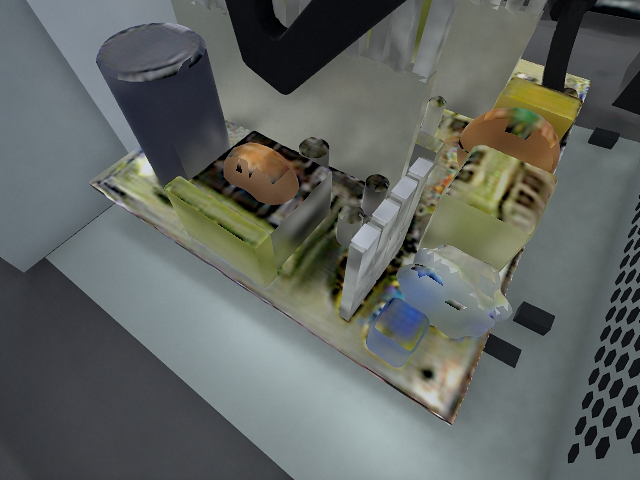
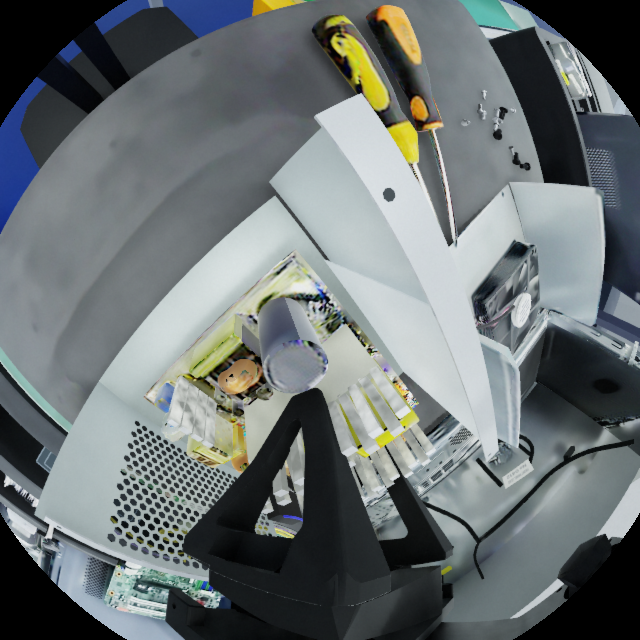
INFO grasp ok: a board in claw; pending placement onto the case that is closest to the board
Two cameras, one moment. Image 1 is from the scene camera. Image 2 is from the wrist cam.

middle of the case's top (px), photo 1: [352, 198]
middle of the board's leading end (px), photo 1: [373, 129]
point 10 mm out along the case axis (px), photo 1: [352, 176]
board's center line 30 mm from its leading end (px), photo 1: [388, 35]
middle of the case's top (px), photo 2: [261, 383]
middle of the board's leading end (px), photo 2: [298, 407]
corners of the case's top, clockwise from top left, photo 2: [275, 194], [404, 371], [262, 482], [97, 380]
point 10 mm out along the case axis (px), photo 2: [264, 393]
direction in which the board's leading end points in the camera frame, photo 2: [-0.26, -0.43, 0.86]
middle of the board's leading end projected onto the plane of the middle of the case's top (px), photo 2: [294, 397]
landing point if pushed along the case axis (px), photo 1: [372, 152]
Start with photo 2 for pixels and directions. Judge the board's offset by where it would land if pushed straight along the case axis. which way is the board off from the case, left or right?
right
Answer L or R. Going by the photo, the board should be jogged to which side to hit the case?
L
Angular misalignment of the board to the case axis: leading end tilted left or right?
right
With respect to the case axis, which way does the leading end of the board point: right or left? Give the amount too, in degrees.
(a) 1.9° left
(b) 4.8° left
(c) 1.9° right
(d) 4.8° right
d
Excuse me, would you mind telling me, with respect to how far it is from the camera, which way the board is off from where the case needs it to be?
Too far from the camera
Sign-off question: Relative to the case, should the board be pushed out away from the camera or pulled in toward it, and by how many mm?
In toward the camera, 17.2 mm
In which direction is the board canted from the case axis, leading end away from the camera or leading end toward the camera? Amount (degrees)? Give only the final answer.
toward, 3.9°
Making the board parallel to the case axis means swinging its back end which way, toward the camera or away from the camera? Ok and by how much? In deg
toward, 3.9°
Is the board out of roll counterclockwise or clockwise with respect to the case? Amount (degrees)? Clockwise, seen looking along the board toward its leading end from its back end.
counterclockwise, 1.6°
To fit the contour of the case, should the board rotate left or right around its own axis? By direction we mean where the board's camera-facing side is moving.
right
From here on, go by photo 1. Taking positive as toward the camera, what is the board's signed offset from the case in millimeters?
-22.4 mm
